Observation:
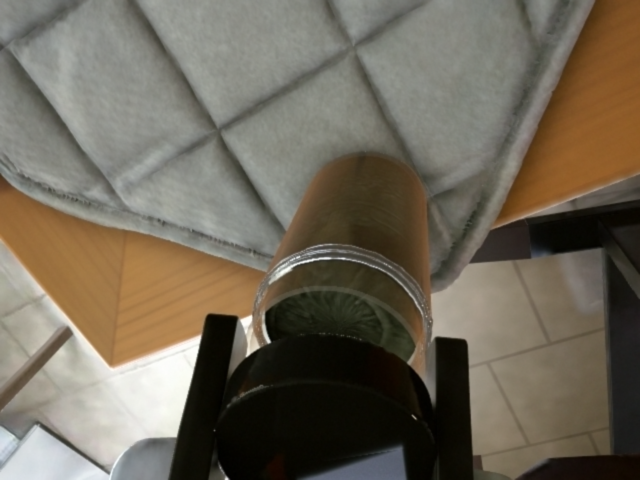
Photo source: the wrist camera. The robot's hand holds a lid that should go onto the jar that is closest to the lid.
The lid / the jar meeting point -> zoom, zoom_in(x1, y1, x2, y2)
zoom_in(210, 150, 540, 480)
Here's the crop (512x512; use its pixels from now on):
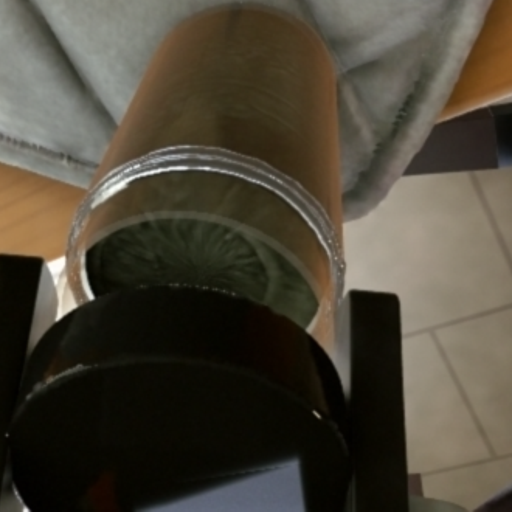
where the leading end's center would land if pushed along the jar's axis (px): (187, 377)
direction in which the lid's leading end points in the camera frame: [0.08, -0.52, 0.85]
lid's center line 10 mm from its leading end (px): (176, 465)
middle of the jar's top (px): (189, 330)
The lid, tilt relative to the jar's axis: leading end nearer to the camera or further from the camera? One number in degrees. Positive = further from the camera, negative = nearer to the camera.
-3
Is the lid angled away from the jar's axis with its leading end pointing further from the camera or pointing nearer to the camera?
nearer
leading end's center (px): (182, 404)
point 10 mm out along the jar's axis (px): (179, 381)
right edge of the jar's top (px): (331, 362)
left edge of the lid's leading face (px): (24, 379)
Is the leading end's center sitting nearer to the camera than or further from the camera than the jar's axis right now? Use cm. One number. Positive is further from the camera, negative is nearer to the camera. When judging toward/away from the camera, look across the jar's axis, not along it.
+0.89
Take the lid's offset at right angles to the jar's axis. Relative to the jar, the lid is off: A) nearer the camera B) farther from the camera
B
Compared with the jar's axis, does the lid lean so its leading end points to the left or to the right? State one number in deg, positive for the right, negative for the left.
-5
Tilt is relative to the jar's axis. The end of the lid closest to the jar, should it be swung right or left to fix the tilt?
It should be swung right.
